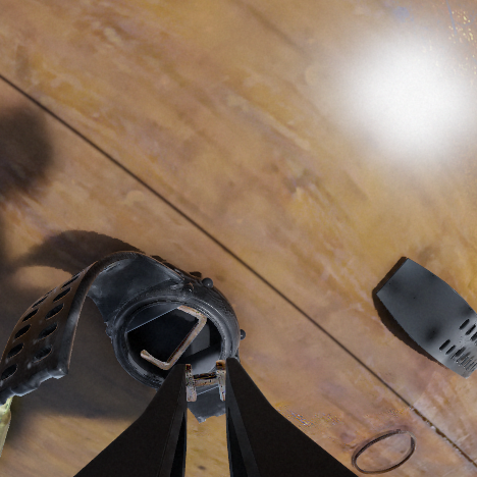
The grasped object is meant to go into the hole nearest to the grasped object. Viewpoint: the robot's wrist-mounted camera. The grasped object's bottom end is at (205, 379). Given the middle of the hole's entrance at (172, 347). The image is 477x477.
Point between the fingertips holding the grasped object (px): (205, 376)
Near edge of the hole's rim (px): (176, 304)
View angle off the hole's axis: 37°
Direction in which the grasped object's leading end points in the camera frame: [-0.03, -0.35, 0.94]
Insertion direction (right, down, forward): [0.01, -0.47, 0.88]
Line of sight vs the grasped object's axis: 34°
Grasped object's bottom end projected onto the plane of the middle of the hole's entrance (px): (207, 347)
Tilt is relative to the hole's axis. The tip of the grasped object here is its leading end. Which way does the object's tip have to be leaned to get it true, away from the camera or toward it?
Toward
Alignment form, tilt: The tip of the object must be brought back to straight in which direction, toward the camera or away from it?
The tip must be brought back 8° toward the camera.
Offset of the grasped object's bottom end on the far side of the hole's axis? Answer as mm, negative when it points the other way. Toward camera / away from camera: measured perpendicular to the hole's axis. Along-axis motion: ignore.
-2
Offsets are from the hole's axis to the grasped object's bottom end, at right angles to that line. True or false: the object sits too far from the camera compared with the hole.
False
